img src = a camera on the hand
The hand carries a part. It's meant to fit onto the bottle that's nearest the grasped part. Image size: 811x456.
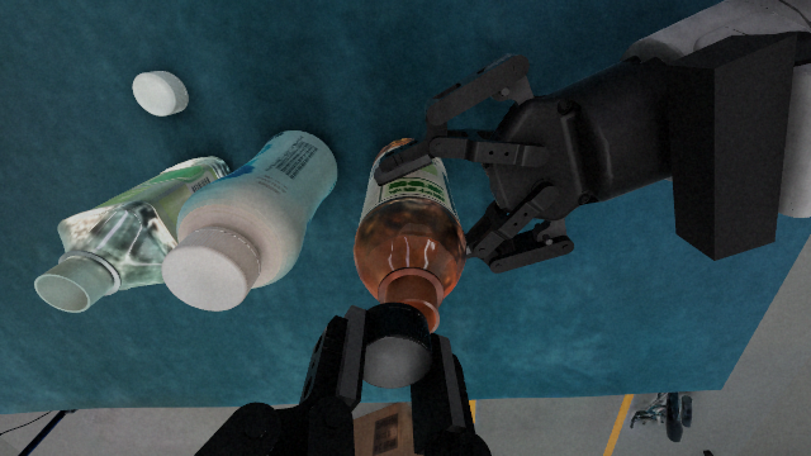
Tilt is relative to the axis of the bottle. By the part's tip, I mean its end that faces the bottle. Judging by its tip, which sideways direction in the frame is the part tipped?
Left
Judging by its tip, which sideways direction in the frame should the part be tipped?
Right
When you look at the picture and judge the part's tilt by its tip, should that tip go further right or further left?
The tip should go further right.
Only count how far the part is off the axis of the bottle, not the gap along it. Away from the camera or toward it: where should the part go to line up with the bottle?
Away from it
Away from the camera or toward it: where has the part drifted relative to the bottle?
Toward it
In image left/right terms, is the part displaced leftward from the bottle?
Yes
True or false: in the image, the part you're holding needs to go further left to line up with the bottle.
False
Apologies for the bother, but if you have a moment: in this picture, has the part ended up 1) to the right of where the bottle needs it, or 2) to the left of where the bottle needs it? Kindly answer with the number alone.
2
